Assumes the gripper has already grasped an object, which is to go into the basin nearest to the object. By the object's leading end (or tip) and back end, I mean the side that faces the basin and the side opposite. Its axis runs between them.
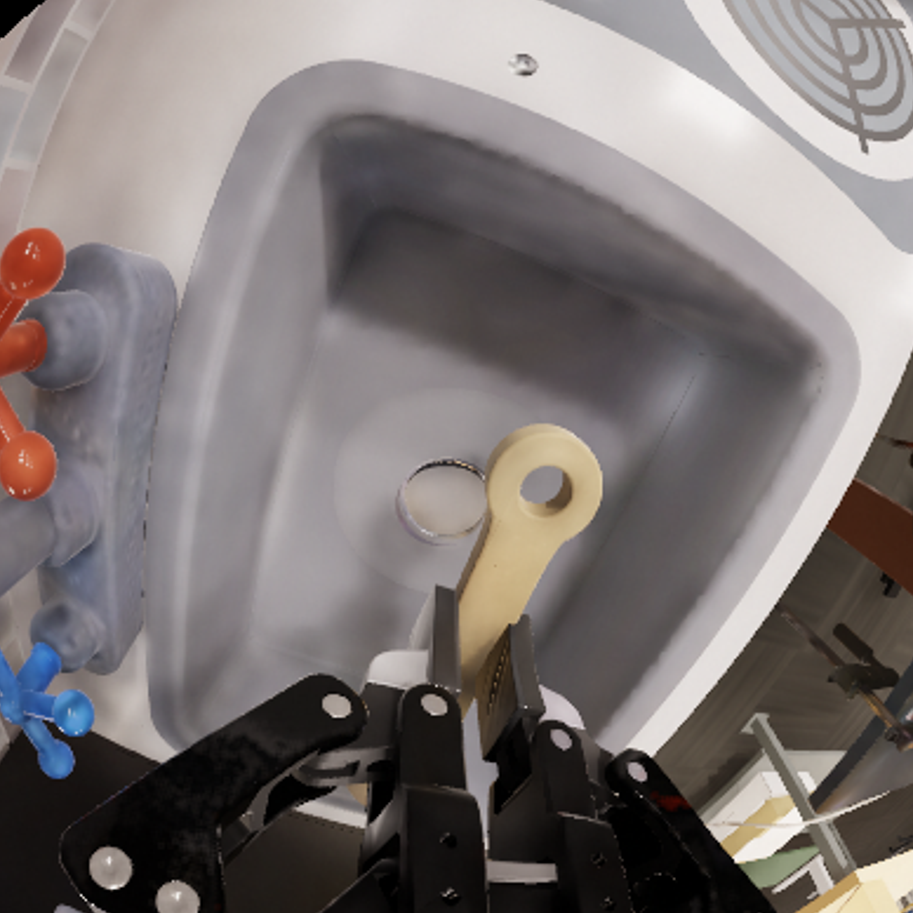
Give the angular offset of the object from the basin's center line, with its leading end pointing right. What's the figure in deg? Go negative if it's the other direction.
0.5
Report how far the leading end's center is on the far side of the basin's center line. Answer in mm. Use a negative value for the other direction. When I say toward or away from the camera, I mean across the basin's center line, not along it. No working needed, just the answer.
25
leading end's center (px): (448, 669)
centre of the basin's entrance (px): (445, 596)
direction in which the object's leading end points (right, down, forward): [-0.05, -0.45, 0.89]
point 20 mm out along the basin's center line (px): (444, 639)
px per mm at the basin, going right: 3.5
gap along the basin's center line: 4 mm
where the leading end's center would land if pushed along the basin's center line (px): (448, 661)
